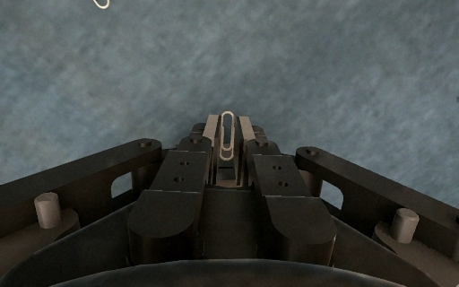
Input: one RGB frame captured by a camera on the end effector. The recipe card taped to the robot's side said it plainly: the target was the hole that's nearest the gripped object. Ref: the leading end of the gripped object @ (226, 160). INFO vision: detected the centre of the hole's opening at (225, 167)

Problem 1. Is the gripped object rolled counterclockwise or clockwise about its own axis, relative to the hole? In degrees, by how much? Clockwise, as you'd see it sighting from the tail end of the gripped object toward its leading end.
Unclear from this view: probably between 26 deg clockwise and 7 deg counterclockwise. I'd look again from closer, or from another side.

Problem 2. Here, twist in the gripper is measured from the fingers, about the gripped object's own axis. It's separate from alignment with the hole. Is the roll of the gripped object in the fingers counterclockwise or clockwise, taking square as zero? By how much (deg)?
Can't tell exactly from this view: probably between 23 deg clockwise and 10 deg counterclockwise. A closer look or another angle would help.

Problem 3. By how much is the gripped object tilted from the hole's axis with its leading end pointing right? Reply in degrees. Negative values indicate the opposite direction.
0

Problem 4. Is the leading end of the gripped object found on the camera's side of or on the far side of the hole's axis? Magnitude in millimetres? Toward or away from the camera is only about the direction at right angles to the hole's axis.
4.0 mm to the far side

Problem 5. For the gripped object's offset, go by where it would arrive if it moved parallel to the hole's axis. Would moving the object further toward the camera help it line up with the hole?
Yes

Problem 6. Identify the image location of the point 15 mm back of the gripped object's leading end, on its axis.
(227, 135)

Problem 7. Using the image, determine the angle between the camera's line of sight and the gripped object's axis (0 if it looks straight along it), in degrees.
65

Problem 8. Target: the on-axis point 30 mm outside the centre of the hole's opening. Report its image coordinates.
(228, 115)

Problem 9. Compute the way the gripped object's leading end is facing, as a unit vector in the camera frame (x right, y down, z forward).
[-0.06, 0.93, 0.37]

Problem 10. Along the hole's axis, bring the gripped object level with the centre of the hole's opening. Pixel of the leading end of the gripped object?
(225, 164)
